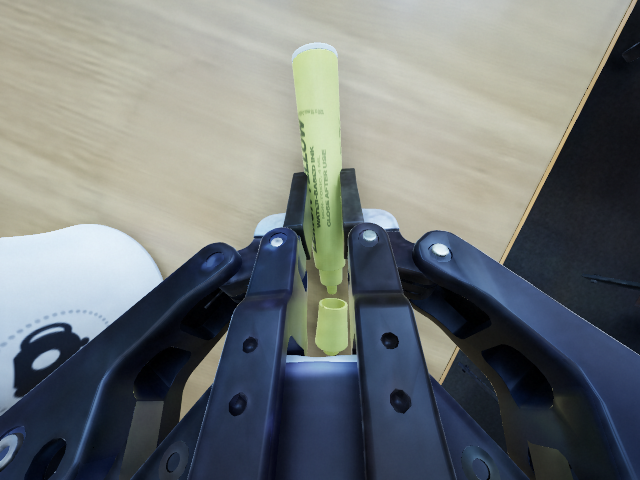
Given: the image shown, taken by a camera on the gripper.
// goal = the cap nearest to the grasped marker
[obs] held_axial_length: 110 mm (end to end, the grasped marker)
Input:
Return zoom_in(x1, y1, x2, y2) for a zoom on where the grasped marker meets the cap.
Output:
zoom_in(280, 230, 380, 330)
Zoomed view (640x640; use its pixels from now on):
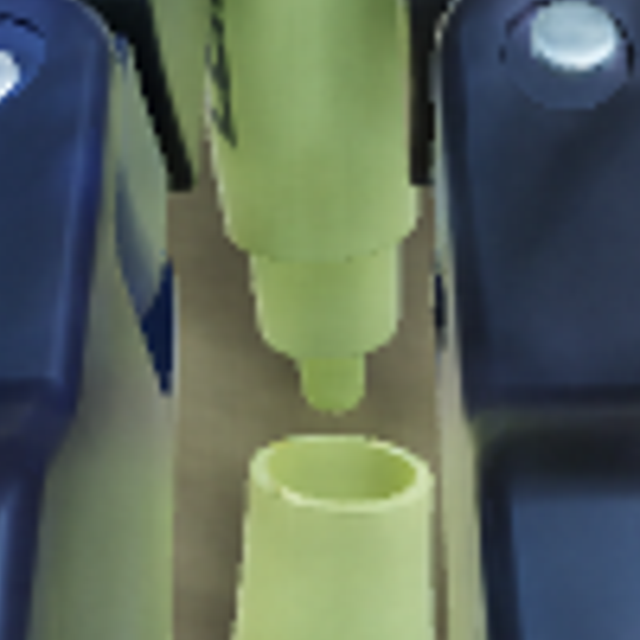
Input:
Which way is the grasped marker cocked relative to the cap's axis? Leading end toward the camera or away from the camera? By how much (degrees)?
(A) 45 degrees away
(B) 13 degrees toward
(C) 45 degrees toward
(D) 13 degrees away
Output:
D
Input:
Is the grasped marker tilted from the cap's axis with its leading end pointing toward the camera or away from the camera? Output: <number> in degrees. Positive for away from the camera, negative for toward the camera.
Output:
13
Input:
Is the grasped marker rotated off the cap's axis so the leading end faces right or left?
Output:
right
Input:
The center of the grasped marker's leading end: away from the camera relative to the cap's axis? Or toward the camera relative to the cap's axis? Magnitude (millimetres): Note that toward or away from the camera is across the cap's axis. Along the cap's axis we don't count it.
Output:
away, 2.9 mm
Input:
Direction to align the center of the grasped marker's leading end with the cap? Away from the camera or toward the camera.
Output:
toward
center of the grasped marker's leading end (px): (335, 414)
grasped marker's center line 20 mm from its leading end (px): (320, 211)
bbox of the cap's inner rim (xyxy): [265, 440, 415, 502]
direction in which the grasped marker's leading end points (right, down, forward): [0.08, 0.95, 0.31]
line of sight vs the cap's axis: 67 degrees
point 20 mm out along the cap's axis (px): (350, 245)
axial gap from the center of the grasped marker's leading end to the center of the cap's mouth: 3.9 mm
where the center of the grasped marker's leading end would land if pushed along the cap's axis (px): (333, 455)
